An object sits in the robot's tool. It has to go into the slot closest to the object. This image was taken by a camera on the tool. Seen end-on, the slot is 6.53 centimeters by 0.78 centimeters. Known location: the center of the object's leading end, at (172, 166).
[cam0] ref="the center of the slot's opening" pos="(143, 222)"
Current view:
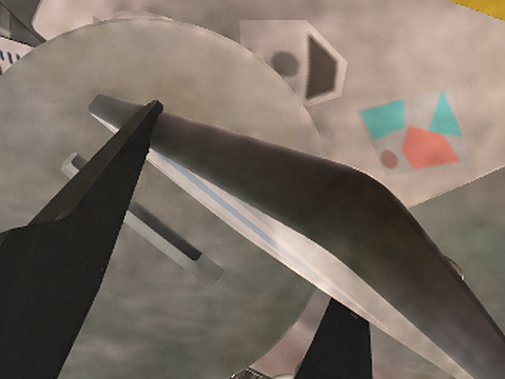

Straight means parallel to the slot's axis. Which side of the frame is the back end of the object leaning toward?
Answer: Right
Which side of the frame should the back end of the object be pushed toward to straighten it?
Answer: Left
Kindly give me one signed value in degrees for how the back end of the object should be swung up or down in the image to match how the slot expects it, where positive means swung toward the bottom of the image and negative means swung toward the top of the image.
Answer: -8°
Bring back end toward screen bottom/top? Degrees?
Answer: Toward screen top, 8°
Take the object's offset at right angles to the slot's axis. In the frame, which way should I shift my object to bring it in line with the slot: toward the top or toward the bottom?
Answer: bottom
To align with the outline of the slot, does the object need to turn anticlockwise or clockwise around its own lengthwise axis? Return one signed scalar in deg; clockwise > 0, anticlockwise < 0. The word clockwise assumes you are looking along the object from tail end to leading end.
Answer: 0
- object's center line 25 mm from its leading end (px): (204, 186)
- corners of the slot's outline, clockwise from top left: (73, 150), (225, 270), (211, 288), (58, 168)
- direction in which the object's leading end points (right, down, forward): [-0.34, -0.11, 0.93]
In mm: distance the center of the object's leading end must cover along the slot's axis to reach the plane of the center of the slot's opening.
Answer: Unclear when looking along the axis: roughly 6 to 22 mm. A side view would settle it.
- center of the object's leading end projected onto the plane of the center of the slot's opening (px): (168, 164)
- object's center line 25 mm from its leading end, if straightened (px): (183, 172)
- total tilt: 15°
